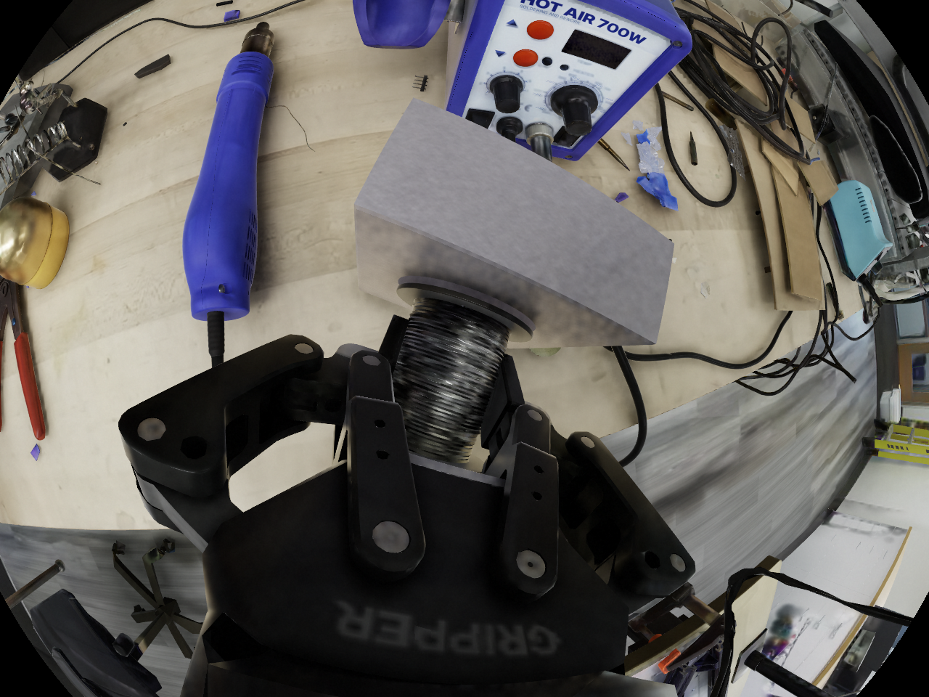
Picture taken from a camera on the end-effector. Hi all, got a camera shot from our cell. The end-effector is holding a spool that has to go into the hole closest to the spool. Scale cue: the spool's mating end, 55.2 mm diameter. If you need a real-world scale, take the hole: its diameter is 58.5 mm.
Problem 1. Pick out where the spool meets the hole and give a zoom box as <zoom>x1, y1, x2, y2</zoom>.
<zoom>370, 210, 680, 520</zoom>
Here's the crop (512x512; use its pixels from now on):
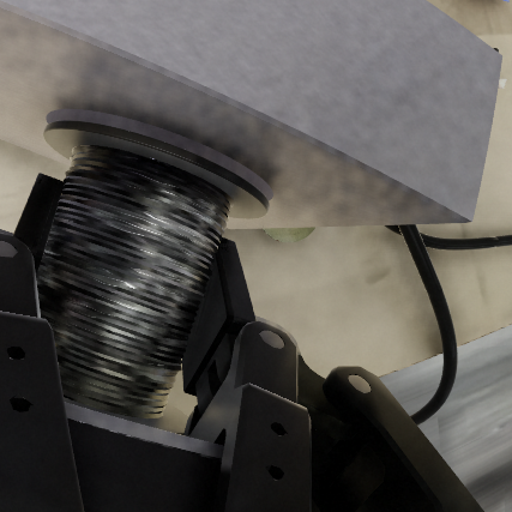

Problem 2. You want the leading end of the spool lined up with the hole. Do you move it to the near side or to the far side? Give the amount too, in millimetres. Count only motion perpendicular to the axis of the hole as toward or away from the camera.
Far side, 6.3 mm

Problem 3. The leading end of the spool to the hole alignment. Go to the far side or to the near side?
Far side

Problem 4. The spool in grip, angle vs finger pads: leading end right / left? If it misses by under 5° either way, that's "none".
none

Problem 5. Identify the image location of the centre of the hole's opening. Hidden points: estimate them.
(158, 160)

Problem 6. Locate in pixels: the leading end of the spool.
(156, 169)

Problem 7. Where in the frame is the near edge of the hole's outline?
(168, 130)

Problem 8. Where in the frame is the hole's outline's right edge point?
(269, 200)

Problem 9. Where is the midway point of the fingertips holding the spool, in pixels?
(123, 239)

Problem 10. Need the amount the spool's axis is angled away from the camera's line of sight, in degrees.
78°

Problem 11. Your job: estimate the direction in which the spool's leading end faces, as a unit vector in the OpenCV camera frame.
[0.33, -0.94, 0.11]

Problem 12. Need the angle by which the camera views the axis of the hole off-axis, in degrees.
78°

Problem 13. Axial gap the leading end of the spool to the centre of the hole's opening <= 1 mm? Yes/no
No

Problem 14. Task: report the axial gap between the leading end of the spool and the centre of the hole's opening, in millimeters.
3.6 mm

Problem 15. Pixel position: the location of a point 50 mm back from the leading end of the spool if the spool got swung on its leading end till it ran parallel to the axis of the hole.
(84, 373)

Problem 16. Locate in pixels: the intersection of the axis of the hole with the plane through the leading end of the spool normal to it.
(153, 174)

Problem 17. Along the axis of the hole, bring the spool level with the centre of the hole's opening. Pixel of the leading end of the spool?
(161, 155)
